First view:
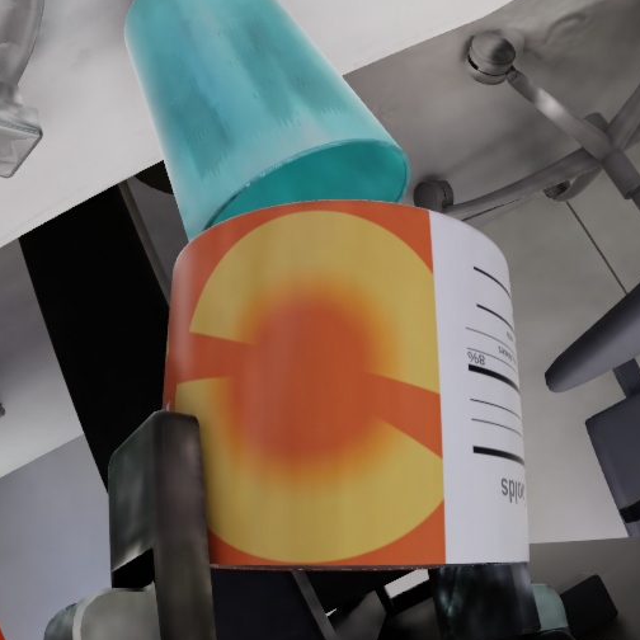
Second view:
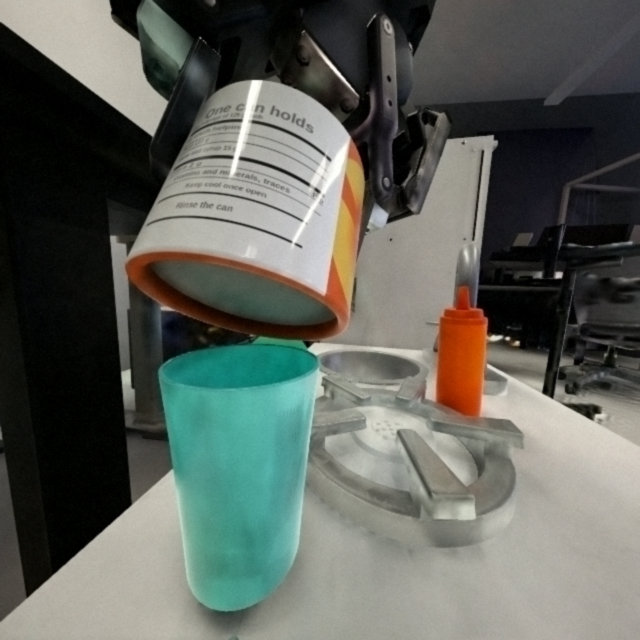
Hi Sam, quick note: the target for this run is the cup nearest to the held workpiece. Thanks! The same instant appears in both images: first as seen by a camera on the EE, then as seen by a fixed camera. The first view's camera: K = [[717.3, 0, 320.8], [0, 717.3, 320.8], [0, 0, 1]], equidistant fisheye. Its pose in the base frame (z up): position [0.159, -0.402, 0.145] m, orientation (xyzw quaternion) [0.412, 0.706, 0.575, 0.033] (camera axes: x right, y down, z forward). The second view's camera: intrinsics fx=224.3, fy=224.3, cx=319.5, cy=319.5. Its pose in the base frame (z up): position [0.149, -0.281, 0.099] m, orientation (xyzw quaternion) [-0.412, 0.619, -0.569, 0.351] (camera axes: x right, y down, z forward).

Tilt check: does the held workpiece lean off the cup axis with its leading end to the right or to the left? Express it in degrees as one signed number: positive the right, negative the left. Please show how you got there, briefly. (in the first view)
Leading end at (340, 280)
50 mm back along its center line: (341, 540)
If it were straight, that would be at (462, 511)
The difference has a component of 119.7 px to the left
At about 5.63 px/mm, that's 119.7 / 5.63 = 21.3 mm
Its rear end leans asin(21.3 / 50) = 25° that way, so its leading end points to the right
Final answer: 25
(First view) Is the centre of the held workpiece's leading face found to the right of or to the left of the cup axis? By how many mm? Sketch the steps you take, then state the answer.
Leading end at (340, 280), cup at (306, 222)
Gap along the axis ≈ 15.0 mm
Pushed straight on, it lands at (308, 219)
Its miss has a component of 2.3 px to the right
Scale that way ≈ 4.9 px/mm
Offset = 2.3 / 4.9 = 0.5 mm
Final answer: 0.5 mm right
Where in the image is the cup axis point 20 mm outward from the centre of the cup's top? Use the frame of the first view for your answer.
(350, 303)
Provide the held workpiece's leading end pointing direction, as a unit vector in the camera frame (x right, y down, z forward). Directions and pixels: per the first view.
[0.00, -0.94, 0.35]
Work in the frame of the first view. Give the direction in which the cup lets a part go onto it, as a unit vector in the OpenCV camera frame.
[-0.43, -0.84, 0.34]
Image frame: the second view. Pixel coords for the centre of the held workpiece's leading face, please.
(248, 314)
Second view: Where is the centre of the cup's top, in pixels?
(247, 359)
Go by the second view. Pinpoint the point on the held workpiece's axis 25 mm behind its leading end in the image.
(265, 250)
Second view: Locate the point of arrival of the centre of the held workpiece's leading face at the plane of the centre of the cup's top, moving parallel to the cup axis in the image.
(248, 359)
